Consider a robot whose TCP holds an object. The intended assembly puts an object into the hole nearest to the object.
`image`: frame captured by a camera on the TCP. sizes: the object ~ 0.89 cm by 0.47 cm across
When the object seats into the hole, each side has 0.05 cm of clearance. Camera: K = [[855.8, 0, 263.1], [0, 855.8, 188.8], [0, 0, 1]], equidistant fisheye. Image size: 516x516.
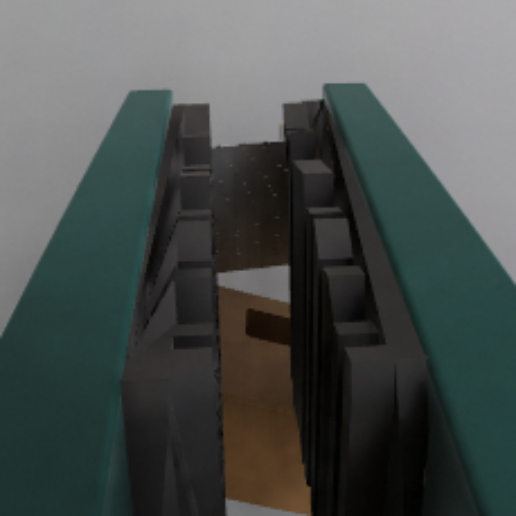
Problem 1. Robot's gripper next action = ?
Swing the object's tail end 16 degrees right and 4 degrees farther from the camera, pivoting on its leading end. Twist it 12 degrees clockwise, as seen from its tail end. Shift the object 6.8 mm right and 1.8 mm farther from the camera. Then push it straight in.
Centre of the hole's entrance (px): (289, 331)
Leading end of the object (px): (246, 258)
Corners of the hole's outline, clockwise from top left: (246, 307), (331, 328), (334, 356), (245, 335)
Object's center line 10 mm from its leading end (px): (243, 168)
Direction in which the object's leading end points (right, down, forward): [0.02, 0.91, 0.42]
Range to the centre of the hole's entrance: 9.4 cm
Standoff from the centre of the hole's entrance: 7.9 mm
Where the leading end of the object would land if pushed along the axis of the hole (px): (226, 320)
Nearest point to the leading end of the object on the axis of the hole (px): (311, 271)
